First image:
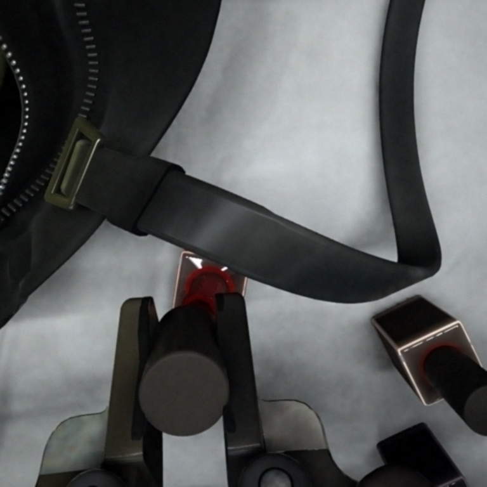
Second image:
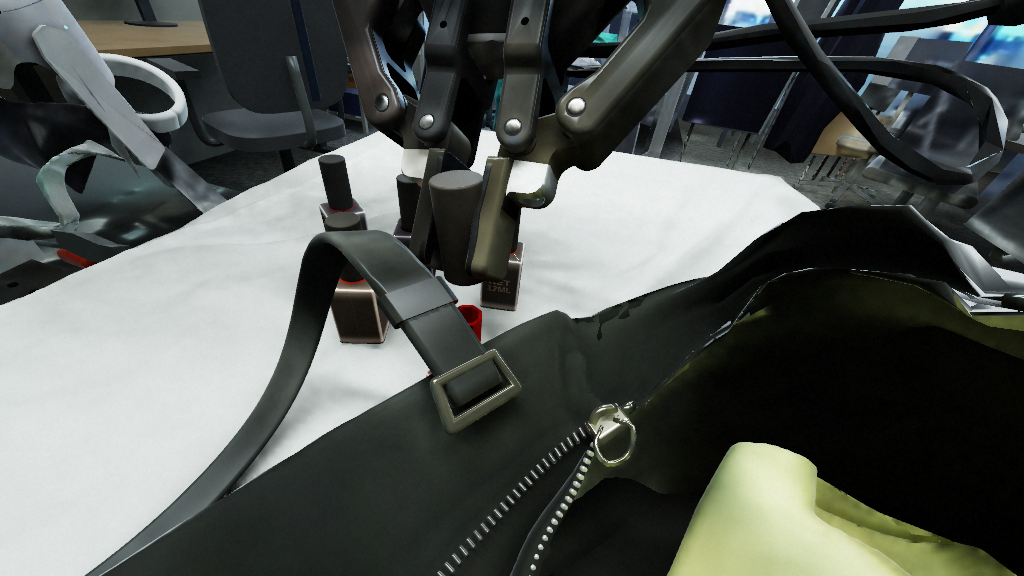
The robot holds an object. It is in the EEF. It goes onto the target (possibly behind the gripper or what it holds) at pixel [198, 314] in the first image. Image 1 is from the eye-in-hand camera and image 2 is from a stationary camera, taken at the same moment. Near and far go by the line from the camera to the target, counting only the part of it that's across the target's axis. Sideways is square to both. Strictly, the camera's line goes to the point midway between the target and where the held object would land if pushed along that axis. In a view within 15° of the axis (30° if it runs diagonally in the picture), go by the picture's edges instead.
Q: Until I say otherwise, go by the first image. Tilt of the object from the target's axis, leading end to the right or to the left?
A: left
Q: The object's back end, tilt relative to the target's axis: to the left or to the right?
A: right
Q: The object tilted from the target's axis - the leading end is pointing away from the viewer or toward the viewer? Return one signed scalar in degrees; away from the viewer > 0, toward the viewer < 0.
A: 3.3
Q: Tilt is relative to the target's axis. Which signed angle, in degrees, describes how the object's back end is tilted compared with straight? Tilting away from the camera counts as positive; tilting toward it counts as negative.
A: -3.3°
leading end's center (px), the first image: (188, 335)
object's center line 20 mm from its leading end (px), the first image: (186, 364)
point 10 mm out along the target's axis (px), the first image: (194, 323)
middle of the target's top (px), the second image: (466, 314)
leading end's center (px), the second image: (467, 273)
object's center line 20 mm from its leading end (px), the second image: (461, 222)
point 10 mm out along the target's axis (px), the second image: (467, 295)
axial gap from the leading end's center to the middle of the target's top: 20.7 mm
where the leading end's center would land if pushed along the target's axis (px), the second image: (466, 314)
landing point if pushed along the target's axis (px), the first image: (198, 314)
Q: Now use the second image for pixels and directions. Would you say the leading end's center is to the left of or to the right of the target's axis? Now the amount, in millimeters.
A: 0.0 mm
